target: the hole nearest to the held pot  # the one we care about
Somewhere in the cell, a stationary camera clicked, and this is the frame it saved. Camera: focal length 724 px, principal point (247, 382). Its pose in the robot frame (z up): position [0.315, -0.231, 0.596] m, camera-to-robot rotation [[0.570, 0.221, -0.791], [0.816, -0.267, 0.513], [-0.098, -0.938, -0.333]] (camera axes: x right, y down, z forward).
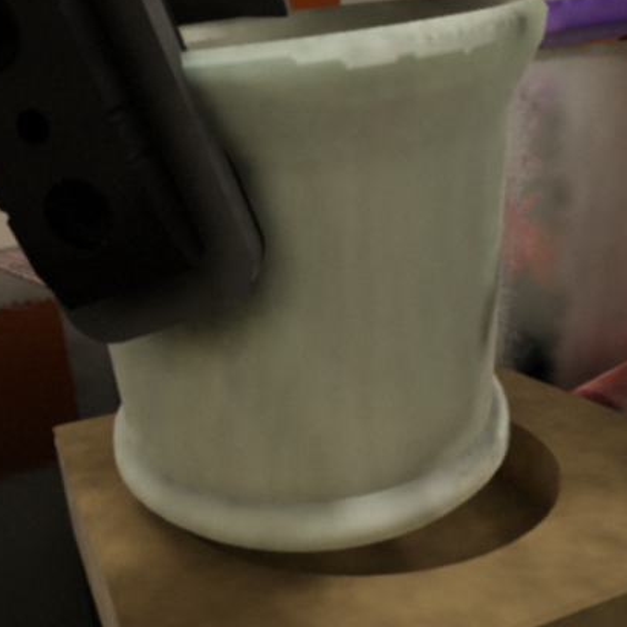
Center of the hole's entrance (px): (353, 462)
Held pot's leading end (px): (306, 423)
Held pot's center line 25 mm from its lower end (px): (295, 285)
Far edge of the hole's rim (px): (344, 393)
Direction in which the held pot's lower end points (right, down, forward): [0.11, 0.86, 0.49]
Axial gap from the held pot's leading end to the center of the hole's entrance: 7.4 mm
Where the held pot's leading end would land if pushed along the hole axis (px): (310, 462)
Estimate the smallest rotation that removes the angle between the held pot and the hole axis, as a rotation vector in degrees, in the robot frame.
[-6, -8, 0]
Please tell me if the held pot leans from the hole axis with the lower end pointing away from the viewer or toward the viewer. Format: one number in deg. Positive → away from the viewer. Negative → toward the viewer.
10.0
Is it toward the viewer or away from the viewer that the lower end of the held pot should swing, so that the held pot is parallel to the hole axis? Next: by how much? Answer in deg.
10.0 degrees toward
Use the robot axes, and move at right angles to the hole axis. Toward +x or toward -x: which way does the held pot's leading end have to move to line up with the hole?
+x
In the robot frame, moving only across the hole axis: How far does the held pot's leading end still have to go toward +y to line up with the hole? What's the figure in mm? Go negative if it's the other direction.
5.3
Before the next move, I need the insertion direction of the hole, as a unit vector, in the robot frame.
[0.00, 0.00, -1.00]
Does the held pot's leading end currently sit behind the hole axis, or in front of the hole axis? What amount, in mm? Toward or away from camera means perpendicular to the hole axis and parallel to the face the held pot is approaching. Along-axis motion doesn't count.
0.6 mm behind
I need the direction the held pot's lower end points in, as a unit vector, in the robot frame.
[-0.13, 0.11, -0.98]
